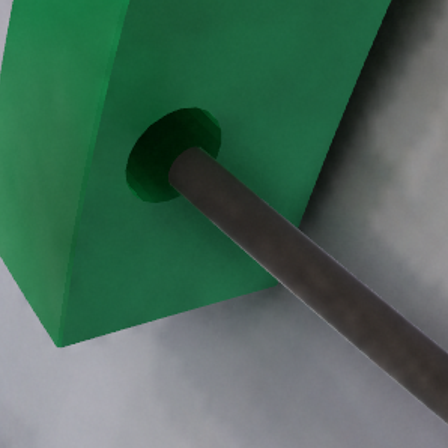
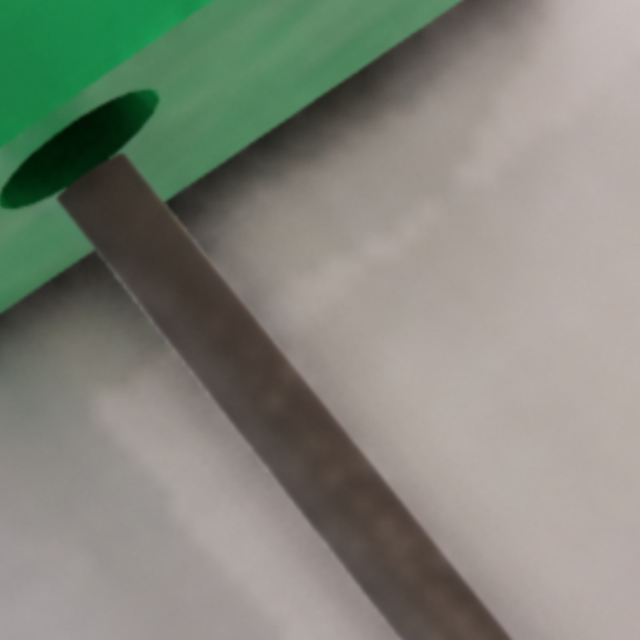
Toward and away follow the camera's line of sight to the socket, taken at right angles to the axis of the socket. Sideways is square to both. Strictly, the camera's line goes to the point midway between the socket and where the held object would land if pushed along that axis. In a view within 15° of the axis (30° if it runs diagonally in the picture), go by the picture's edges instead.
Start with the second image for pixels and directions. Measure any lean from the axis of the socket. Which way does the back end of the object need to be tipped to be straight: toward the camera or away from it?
The back end needs to be tipped toward the camera.
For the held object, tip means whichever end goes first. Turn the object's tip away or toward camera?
away
